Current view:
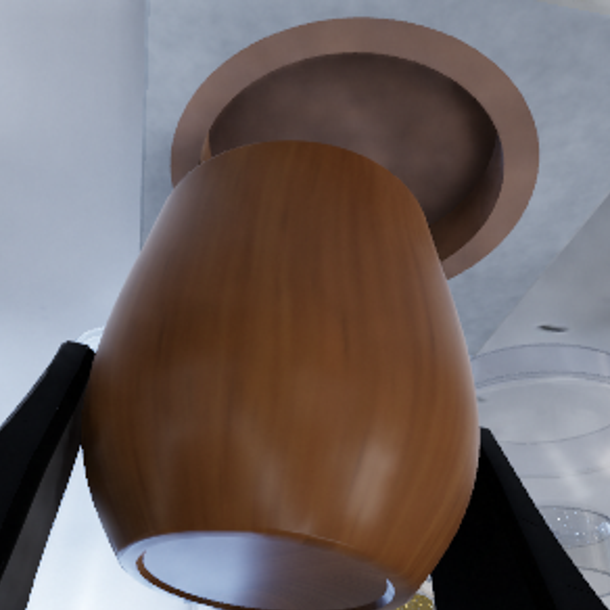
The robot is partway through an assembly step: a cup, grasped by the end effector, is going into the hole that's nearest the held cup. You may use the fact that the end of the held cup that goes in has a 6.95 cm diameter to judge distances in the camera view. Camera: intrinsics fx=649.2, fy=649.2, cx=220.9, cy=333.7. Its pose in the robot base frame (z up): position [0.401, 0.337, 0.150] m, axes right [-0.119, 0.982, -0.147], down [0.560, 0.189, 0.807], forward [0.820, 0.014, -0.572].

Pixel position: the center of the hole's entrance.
[344, 190]

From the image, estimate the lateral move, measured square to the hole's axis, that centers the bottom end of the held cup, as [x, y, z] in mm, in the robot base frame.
[-8.7, 10.5, 0.0]

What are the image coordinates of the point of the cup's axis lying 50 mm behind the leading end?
[275, 429]

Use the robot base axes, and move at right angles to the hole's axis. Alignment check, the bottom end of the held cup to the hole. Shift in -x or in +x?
-x

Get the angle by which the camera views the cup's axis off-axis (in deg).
46°

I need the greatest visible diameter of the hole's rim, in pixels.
305 px

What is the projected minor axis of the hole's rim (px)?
233 px

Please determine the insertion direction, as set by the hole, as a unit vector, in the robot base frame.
[0.00, 0.00, -1.00]

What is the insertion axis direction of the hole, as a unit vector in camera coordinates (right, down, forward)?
[0.15, -0.81, 0.57]

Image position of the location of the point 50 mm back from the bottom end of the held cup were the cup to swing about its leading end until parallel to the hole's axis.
[268, 430]

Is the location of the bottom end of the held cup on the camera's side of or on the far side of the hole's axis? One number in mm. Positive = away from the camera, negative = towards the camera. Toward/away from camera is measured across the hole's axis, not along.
+7

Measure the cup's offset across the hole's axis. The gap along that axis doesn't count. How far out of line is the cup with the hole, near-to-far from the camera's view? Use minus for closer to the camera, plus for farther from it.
+7 mm

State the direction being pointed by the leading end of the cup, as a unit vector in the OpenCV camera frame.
[0.12, -0.80, 0.59]

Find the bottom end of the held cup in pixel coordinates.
[289, 248]

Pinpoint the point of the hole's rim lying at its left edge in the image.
[199, 181]

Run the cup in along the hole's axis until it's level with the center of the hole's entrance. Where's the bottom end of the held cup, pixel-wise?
[294, 207]

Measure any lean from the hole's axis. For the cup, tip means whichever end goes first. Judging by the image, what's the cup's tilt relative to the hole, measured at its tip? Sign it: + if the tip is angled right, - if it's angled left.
-2°

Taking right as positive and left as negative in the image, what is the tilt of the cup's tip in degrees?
-2°

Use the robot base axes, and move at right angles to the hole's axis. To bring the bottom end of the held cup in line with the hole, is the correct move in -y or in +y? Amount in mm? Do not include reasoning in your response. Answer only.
+y, 11 mm

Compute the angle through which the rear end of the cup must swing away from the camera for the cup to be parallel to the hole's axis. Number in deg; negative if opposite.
+1
